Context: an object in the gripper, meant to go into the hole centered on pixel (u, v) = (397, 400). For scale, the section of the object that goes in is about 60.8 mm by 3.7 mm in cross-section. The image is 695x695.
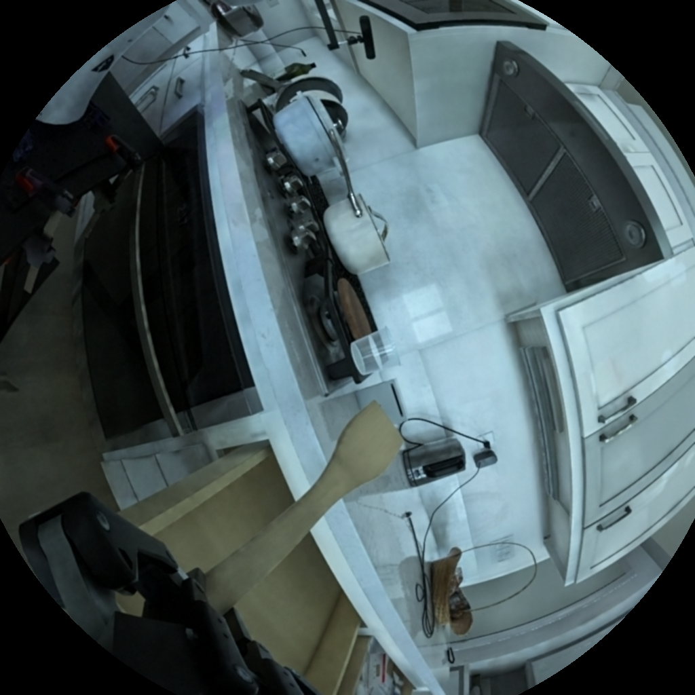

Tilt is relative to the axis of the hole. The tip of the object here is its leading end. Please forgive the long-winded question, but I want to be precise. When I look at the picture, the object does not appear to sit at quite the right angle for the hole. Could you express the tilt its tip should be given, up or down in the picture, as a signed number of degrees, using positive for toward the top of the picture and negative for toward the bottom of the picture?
-15°

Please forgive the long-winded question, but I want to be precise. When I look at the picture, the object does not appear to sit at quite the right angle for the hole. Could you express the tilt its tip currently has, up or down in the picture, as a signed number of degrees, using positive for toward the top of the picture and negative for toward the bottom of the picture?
+15°

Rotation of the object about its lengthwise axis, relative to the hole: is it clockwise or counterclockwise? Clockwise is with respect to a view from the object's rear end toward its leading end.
counterclockwise

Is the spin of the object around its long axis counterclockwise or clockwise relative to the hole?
counterclockwise

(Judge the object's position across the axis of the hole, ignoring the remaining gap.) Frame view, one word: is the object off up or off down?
up

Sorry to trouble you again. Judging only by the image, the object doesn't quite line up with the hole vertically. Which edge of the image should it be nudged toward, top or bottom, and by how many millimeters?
Bottom, 13.6 mm

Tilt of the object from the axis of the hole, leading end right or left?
right

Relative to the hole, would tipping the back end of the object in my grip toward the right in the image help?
Yes
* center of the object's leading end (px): (389, 420)
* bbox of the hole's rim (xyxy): [391, 385, 402, 414]
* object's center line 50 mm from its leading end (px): (370, 442)
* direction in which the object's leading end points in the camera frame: [0.49, -0.22, 0.84]

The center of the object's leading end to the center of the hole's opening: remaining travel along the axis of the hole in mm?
Unclear from nearly end-on: roughly 218 to 273 mm. A side view would settle it.
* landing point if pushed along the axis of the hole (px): (403, 393)
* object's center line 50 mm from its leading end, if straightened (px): (383, 431)
